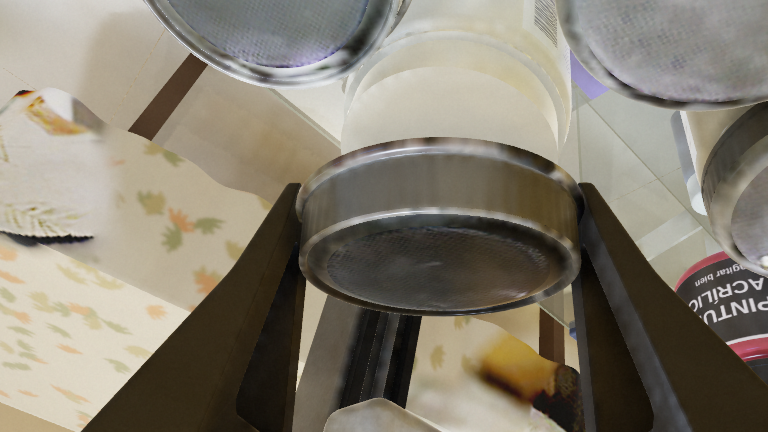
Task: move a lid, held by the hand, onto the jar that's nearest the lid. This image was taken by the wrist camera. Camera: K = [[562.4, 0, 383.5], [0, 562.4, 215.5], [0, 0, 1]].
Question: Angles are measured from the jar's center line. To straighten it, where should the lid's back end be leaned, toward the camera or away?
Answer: It should be leaned toward the camera.

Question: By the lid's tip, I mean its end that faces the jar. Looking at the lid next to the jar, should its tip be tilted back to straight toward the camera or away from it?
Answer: Its tip should be tilted back away from the camera.

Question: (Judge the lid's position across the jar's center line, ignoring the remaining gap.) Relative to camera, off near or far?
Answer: Near

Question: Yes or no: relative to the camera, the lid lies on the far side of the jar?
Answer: No

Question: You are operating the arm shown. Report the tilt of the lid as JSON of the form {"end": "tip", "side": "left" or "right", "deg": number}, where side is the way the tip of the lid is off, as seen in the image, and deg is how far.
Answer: {"end": "tip", "side": "left", "deg": 9}

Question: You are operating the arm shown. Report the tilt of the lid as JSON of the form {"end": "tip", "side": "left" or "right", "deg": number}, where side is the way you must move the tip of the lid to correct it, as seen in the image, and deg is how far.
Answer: {"end": "tip", "side": "right", "deg": 9}
